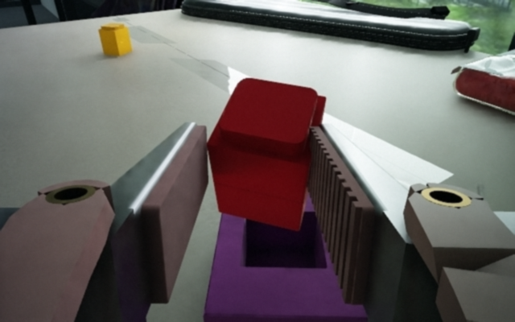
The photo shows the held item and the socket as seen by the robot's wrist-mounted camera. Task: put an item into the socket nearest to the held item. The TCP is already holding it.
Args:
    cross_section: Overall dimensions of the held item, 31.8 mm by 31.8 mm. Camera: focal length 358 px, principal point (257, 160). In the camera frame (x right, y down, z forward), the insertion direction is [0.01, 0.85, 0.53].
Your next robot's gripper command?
Tilt the item's rear end 18.0 deg away from the camera, pivoting on its lower end. Turn it 14.2 deg counterclockwise, as seen from its rear end. Shift the item 6.4 mm right. Then slide it straight in.

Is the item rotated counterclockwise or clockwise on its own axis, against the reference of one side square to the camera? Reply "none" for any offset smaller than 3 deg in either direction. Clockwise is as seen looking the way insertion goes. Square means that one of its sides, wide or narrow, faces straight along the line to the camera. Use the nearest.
Clockwise

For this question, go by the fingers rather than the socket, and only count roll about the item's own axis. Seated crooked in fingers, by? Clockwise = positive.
+15.7°

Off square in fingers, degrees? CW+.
+15.7°

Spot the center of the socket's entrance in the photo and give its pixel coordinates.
(282, 236)

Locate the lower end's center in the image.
(268, 188)

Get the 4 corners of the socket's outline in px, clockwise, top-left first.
(245, 210), (317, 211), (327, 268), (240, 266)

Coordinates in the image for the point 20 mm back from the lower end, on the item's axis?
(269, 156)

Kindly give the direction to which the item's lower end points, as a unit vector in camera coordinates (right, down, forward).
[0.01, 0.64, 0.77]

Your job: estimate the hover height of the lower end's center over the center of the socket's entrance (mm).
26.5

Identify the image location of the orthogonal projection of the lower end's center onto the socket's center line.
(284, 188)

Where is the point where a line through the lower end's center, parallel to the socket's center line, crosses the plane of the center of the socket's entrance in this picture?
(268, 236)
